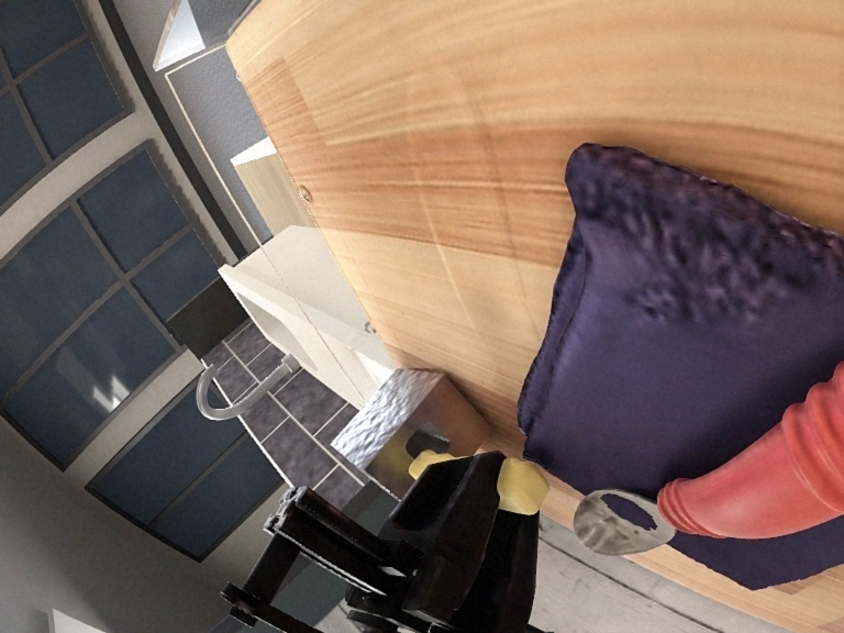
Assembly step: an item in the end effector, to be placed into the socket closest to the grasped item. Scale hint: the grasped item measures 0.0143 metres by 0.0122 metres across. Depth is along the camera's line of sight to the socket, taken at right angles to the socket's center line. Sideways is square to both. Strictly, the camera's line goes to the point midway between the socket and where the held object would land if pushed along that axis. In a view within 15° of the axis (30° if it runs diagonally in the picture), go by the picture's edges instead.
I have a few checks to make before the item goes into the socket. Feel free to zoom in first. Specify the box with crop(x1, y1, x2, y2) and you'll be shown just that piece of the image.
crop(340, 350, 520, 530)
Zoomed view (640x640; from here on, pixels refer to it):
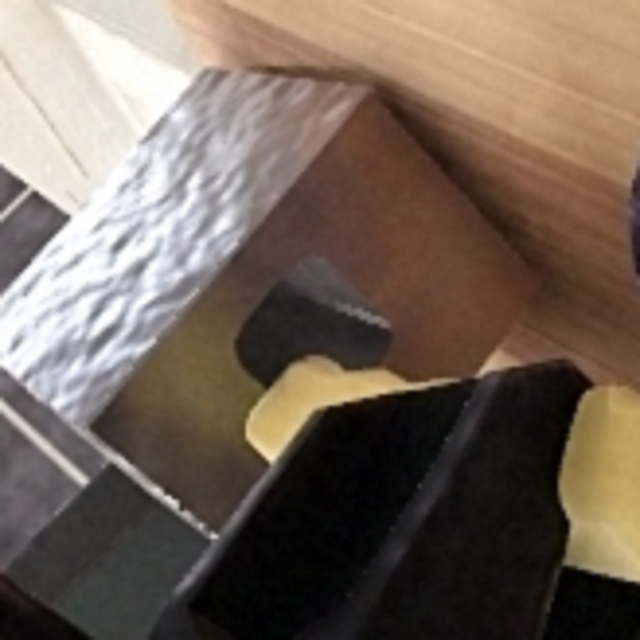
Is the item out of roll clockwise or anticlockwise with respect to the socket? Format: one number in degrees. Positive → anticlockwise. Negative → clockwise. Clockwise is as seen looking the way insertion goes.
-2.5
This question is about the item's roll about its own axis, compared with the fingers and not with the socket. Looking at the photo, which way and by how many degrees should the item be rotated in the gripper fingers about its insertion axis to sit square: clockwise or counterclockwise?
counterclockwise, 3.9°
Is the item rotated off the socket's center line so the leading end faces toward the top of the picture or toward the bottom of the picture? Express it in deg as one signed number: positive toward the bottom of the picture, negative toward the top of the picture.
9.2
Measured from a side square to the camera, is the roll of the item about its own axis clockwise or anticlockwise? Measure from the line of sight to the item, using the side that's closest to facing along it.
clockwise
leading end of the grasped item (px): (302, 427)
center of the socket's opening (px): (315, 343)
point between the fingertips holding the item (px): (531, 445)
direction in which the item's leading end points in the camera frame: [-0.54, 0.20, 0.82]
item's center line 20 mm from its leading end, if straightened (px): (408, 483)
